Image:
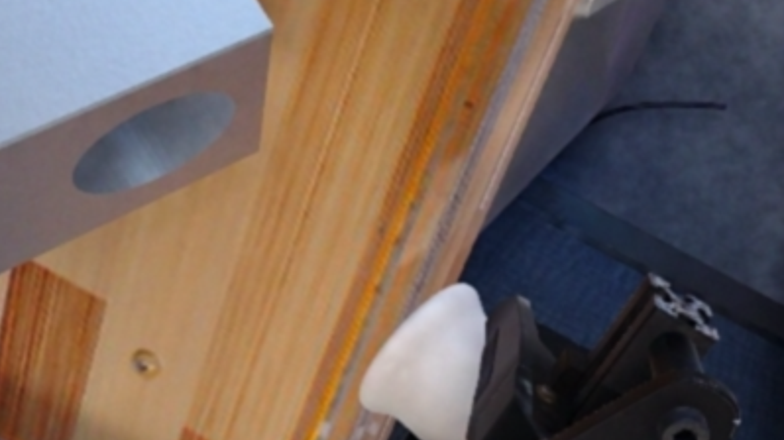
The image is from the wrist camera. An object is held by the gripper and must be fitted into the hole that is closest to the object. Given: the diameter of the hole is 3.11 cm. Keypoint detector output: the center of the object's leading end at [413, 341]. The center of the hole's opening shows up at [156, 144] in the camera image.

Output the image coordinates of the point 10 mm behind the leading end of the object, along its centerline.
[451, 376]

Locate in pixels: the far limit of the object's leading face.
[424, 359]

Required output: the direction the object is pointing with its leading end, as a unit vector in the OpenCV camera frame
[-0.75, -0.64, 0.20]

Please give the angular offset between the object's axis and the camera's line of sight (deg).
75 deg

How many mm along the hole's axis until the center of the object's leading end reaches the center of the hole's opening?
53.2 mm

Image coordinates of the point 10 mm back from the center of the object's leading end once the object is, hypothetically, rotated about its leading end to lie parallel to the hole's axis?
[441, 386]

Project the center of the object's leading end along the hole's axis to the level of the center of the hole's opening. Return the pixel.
[266, 110]

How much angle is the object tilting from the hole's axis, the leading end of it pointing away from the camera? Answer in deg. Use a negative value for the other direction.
11

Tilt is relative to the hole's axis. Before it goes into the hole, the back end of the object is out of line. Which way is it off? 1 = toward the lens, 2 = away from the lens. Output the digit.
1

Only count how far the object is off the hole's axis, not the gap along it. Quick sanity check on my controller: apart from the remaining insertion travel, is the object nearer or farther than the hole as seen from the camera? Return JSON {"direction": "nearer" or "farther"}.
{"direction": "farther"}

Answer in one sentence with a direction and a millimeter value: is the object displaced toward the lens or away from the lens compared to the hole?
It is displaced 12.0 mm away from the lens.

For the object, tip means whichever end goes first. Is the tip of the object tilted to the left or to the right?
The tip is tilted to the left.

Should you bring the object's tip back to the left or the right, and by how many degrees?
The right, 15°
